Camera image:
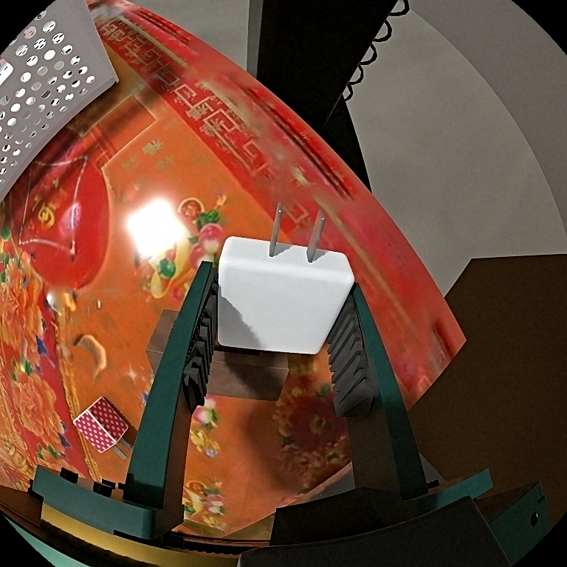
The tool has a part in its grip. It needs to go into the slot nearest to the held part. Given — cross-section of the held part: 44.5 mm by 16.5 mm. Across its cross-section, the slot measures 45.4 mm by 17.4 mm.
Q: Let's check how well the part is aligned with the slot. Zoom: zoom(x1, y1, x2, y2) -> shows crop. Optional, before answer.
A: zoom(140, 190, 420, 470)
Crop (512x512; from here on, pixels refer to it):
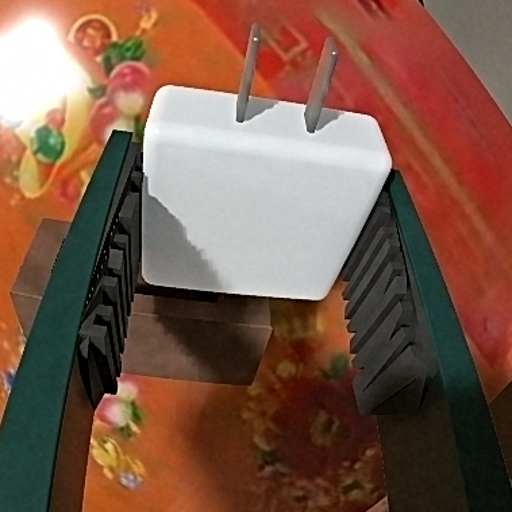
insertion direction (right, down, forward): [-0.18, 0.80, 0.57]
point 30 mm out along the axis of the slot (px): (141, 176)
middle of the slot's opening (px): (139, 267)
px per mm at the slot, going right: 3.8
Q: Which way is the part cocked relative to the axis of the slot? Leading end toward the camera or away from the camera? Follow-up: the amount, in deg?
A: away, 5 deg
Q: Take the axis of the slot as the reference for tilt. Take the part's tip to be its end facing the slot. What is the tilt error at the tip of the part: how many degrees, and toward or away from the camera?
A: 5° away from the camera
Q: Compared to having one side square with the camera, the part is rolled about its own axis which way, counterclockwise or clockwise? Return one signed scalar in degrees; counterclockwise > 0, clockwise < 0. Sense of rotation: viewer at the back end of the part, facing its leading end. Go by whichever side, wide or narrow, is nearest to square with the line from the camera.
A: 11
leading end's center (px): (235, 271)
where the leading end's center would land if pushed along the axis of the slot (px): (231, 291)
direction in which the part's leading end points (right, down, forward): [-0.19, 0.75, 0.64]
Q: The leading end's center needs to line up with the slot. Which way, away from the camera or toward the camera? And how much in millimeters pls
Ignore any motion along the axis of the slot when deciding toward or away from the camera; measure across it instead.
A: away, 4.7 mm
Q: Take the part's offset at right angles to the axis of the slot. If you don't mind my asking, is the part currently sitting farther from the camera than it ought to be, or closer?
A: closer
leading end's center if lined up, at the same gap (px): (139, 246)
